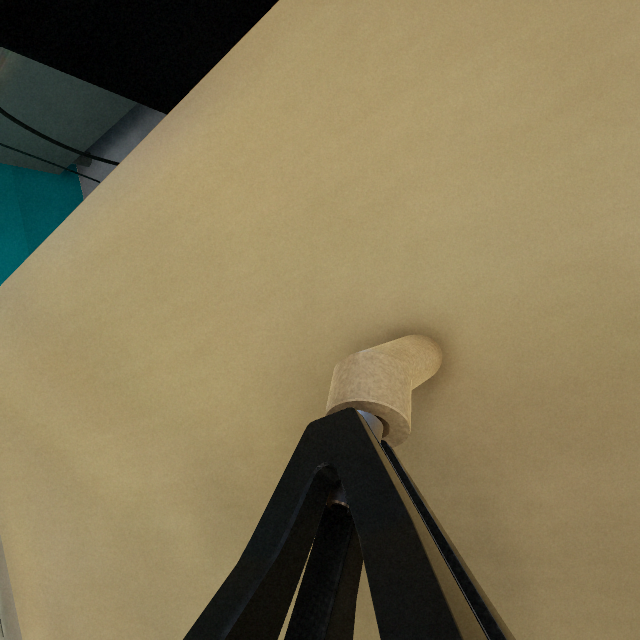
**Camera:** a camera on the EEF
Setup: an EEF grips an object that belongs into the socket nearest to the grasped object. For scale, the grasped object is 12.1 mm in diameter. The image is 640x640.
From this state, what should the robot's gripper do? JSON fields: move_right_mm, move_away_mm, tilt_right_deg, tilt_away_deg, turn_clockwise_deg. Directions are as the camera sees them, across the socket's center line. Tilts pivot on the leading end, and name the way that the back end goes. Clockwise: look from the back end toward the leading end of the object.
{"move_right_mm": 1.6, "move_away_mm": 6.7, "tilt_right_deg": 6, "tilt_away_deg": -3, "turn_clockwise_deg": 0}
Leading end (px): [361, 420]
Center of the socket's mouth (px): [366, 427]
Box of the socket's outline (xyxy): [342, 413, 390, 440]
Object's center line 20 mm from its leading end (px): [342, 494]
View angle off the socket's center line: 57°
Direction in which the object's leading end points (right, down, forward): [0.28, -0.68, 0.68]
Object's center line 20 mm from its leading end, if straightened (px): [352, 494]
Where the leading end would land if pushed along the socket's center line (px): [362, 412]
